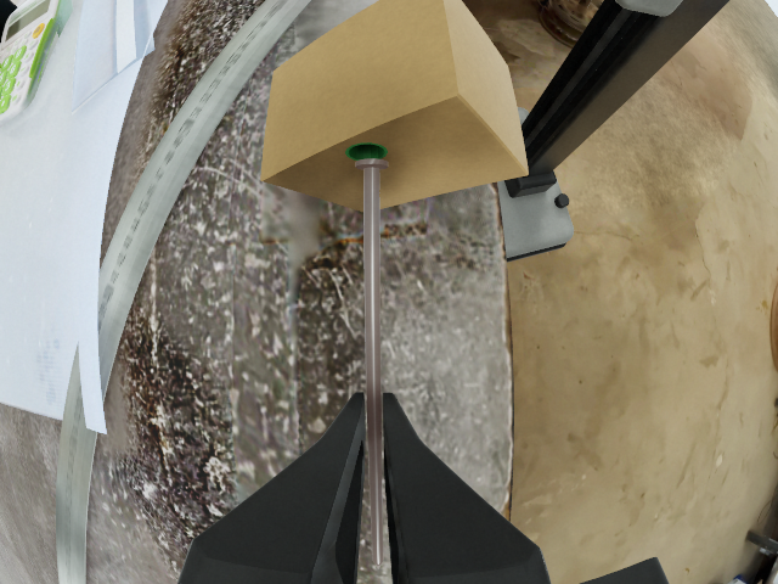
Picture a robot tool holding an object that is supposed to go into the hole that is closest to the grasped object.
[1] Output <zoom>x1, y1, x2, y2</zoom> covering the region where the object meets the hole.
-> <zoom>300, 110, 450, 260</zoom>
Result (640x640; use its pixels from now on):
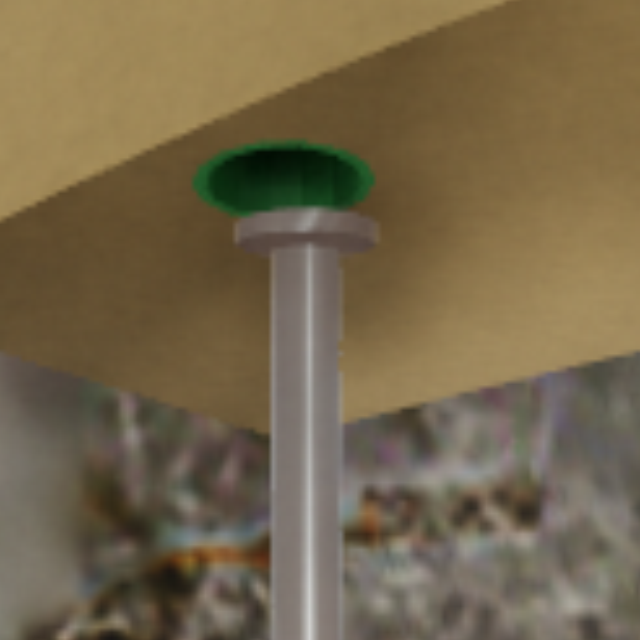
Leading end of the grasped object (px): (306, 209)
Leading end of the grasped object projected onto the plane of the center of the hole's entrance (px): (306, 194)
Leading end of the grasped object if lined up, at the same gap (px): (283, 198)

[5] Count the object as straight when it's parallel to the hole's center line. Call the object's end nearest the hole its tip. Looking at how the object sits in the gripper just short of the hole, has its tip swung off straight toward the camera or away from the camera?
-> Its tip has swung 12.8° toward the camera.

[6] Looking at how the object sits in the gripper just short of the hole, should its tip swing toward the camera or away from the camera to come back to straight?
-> Its tip should swing 12.8° away from the camera.
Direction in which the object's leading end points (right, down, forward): [0.00, -0.99, -0.14]
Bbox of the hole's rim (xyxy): [206, 147, 360, 215]
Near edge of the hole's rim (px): (282, 146)

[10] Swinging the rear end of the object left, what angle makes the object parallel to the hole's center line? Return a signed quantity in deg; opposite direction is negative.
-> -0.8
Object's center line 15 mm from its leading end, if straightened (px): (309, 413)

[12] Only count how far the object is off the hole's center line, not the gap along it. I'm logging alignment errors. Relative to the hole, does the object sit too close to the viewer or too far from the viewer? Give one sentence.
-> It sits too far from the viewer.

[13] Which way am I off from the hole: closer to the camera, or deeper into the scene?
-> Deeper into the scene.
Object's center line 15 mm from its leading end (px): (306, 423)
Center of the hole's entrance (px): (283, 182)

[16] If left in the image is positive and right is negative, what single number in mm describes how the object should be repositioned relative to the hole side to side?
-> +2 mm

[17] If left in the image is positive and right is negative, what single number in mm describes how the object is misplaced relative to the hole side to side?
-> -2 mm
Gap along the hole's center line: 1 mm
